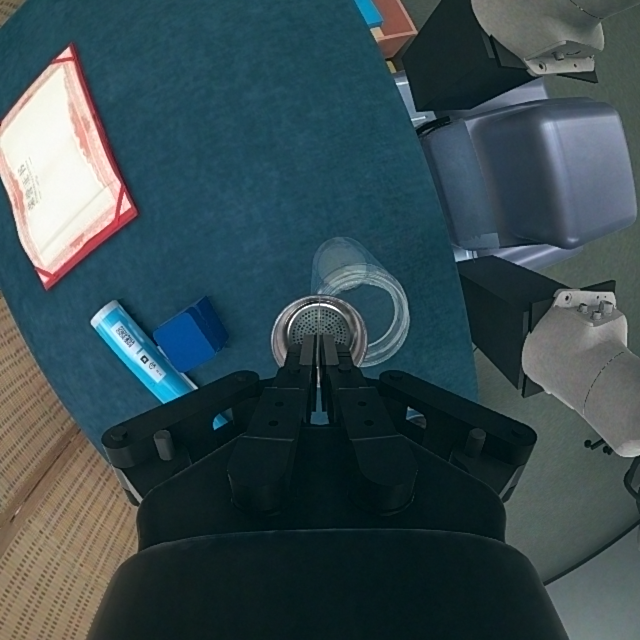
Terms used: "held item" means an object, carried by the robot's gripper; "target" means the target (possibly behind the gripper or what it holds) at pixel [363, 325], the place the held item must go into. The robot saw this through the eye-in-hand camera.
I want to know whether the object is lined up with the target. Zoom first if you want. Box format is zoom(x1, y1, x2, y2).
zoom(160, 150, 460, 450)
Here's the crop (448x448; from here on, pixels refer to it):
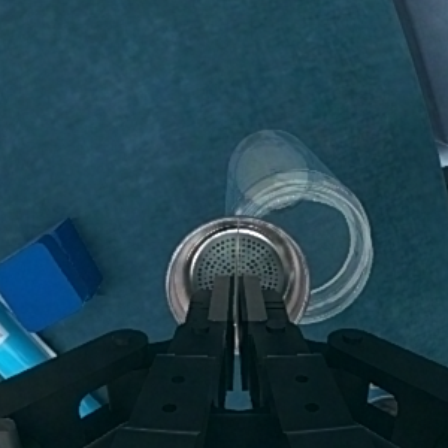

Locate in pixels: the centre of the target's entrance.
[303, 262]

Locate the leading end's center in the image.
[237, 277]

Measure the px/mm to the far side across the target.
2.2

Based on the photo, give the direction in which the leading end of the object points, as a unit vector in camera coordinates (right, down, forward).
[-0.02, -0.22, 0.97]

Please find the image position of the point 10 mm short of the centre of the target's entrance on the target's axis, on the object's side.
[307, 272]

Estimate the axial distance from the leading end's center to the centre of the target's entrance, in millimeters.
12.2 mm

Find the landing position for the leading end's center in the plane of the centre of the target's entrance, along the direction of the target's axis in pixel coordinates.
[237, 264]

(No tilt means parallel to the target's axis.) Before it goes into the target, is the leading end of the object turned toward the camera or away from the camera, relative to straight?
away

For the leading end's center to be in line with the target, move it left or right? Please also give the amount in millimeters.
Right, 26.8 mm

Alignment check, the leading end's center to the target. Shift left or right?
Right
